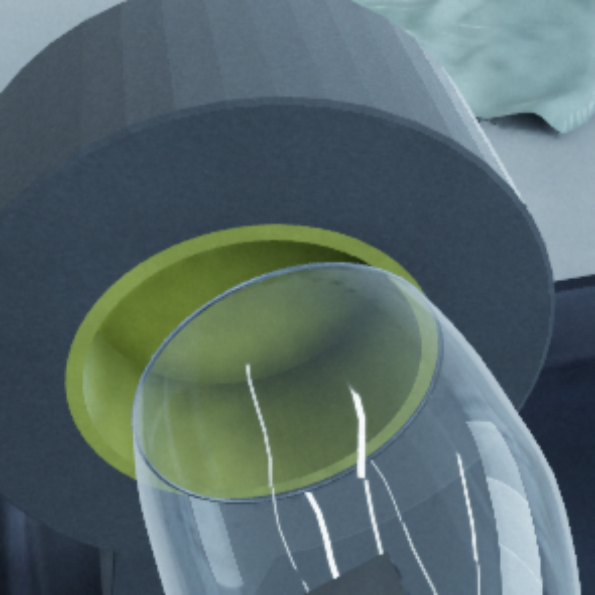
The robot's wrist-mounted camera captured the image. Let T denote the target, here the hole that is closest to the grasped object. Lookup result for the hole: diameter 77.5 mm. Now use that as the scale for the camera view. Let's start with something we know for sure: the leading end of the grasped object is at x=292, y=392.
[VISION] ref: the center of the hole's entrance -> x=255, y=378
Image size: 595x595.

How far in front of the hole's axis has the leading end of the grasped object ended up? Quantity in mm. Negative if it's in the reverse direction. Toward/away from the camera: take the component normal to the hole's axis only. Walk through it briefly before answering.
Leading end at x=292, y=392, hole at x=255, y=378
Gap along the axis ≈ 10.5 mm
Pushed straight in, it lands at x=284, y=359
Its miss has a component of 12.5 px toward the viewer
Scale that way ≈ 3.15 px/mm
Offset = 12.5 / 3.15 = 4.0 mm
So: 4.0
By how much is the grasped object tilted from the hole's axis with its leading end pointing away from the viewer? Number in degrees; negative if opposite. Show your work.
If it were straight, the grasped object would be seen about 46° from end-on
It's seen about 49° from end-on
Its rear end leans 49 - 46 = 3° away from the viewer, so its leading end points toward the viewer
So: -3
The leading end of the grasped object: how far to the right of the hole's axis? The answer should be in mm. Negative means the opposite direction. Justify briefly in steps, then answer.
Leading end at x=292, y=392, hole at x=255, y=378
Gap along the axis ≈ 10.5 mm
Pushed straight in, it lands at x=284, y=359
Its miss has a component of 32.7 px to the right
Scale that way ≈ 4.45 px/mm
Offset = 32.7 / 4.45 = 7.3 mm
So: 7.3
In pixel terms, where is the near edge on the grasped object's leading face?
x=269, y=271
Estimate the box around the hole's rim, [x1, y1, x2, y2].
[83, 240, 420, 488]
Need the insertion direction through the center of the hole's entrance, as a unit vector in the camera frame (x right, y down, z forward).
[-0.22, -0.75, 0.63]
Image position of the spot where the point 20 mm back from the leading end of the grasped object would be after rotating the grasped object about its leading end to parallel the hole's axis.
x=308, y=461
